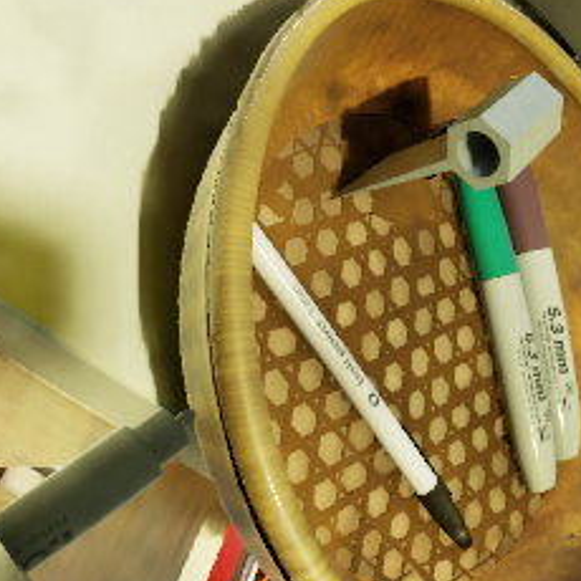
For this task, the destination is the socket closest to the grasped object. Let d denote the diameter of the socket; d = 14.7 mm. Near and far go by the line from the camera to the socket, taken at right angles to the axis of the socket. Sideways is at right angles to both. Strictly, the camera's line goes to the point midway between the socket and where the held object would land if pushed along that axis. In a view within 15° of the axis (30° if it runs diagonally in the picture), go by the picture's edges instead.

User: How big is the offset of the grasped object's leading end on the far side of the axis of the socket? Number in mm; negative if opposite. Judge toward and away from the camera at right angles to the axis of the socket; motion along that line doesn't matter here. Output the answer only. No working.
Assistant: -6.1
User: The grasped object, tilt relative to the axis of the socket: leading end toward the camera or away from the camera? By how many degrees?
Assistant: Toward, 8°
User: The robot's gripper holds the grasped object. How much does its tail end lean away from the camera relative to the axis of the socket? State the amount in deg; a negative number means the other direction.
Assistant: 8
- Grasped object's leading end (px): [195, 411]
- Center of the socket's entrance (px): [478, 154]
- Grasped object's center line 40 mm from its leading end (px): [20, 533]
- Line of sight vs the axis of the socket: 35°
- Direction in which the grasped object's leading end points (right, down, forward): [0.79, -0.45, 0.41]
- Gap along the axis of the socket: 129.4 mm
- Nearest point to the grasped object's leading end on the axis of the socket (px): [169, 404]
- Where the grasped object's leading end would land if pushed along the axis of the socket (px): [500, 154]
